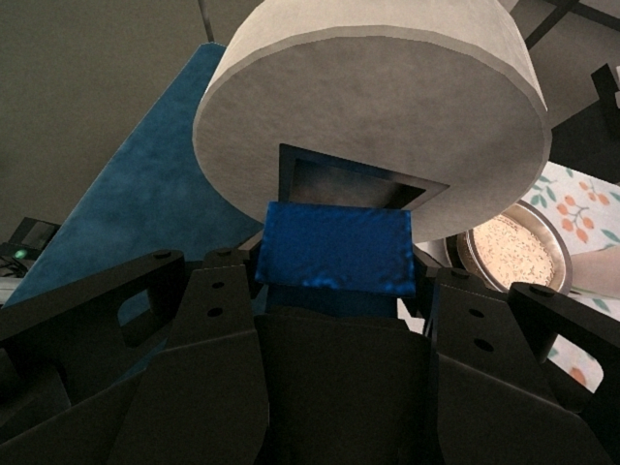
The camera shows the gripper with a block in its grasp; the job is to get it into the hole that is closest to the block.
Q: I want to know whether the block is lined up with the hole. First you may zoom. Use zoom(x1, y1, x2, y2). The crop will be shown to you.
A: zoom(220, 40, 520, 340)
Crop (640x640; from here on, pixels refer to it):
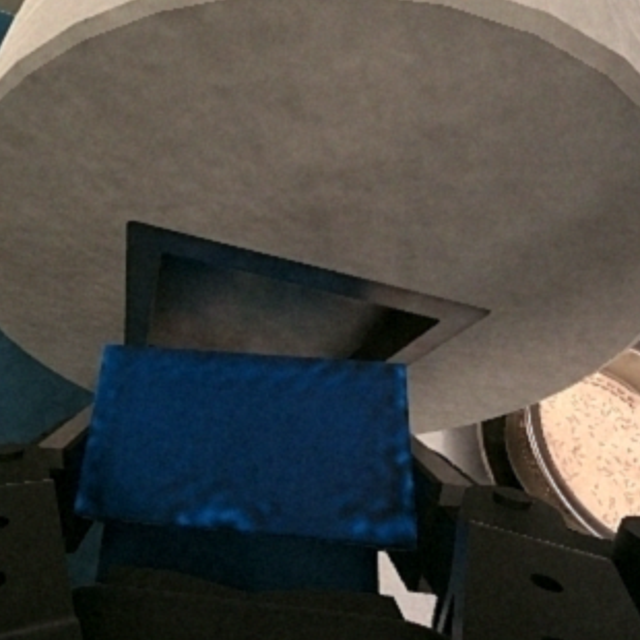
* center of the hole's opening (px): (259, 352)
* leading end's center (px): (242, 404)
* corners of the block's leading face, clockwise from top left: (103, 343), (407, 363), (329, 442), (148, 428)
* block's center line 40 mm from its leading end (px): (232, 555)
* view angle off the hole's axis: 61°
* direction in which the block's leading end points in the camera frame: [0.10, -0.94, 0.32]
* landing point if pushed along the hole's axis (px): (249, 353)

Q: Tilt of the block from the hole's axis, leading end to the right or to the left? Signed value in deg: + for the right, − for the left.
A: -3

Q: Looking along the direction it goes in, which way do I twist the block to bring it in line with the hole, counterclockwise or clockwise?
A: Twist it 12° clockwise.

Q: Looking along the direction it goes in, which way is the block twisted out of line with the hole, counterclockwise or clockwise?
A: It's twisted 12° counterclockwise out of line.

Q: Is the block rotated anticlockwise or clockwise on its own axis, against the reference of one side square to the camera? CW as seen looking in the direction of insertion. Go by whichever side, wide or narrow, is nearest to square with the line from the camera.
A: clockwise

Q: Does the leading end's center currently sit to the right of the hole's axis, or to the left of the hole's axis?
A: left

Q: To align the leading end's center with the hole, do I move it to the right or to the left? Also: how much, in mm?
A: right, 3 mm

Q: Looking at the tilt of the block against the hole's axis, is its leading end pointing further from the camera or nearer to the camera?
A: nearer

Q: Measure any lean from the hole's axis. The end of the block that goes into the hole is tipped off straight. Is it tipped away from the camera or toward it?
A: toward
